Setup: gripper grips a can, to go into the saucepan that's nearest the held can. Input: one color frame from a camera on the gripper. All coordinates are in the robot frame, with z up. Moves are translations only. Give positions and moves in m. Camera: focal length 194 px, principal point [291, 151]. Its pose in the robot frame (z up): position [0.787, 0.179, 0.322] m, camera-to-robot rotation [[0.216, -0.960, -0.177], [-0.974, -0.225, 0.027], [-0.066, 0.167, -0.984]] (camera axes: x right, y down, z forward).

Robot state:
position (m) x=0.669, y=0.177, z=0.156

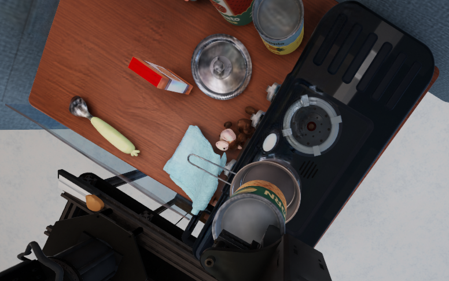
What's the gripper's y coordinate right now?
0.177
